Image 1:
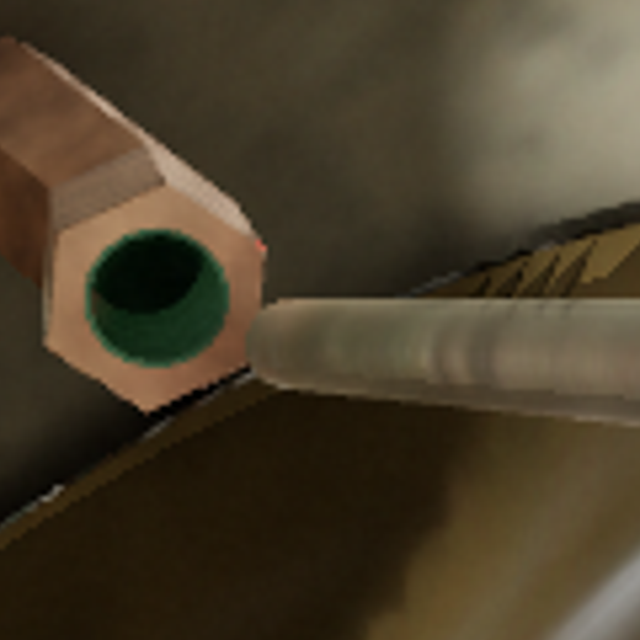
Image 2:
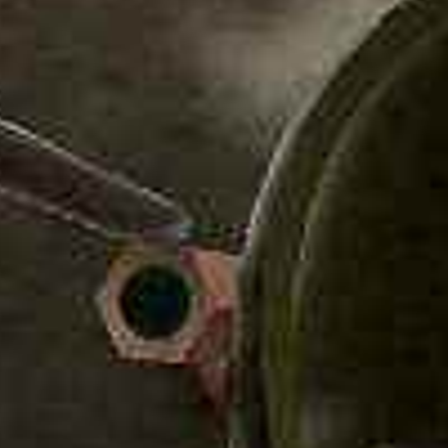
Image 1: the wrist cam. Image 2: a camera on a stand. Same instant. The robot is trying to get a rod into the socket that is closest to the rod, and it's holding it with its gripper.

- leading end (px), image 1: (285, 344)
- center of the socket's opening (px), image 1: (156, 298)
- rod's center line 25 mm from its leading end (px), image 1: (382, 349)
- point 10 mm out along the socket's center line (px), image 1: (163, 317)
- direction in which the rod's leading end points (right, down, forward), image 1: [-0.45, 0.00, 0.89]
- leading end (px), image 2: (171, 231)
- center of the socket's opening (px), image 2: (154, 302)
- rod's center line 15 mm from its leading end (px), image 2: (94, 196)
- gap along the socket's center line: 2 mm
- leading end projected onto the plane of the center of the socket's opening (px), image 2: (178, 232)
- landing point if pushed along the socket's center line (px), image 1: (283, 340)
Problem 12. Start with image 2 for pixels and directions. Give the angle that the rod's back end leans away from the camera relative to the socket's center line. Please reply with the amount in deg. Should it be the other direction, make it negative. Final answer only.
8
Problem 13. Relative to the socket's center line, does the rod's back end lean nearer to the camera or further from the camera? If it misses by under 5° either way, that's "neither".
further
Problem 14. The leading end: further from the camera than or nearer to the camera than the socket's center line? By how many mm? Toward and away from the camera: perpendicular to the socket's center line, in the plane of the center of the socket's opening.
2 mm nearer
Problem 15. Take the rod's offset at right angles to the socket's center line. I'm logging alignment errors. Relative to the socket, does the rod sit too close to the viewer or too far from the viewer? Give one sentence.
It sits too close to the viewer.
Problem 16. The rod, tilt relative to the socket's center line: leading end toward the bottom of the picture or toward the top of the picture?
down
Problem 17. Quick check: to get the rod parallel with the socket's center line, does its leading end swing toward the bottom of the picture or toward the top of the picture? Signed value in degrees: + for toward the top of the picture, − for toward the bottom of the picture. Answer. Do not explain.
8
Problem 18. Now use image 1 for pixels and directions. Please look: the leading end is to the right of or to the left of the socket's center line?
right
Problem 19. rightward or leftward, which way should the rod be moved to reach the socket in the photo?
leftward
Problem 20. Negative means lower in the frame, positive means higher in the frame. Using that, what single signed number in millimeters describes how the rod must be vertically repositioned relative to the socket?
+3 mm
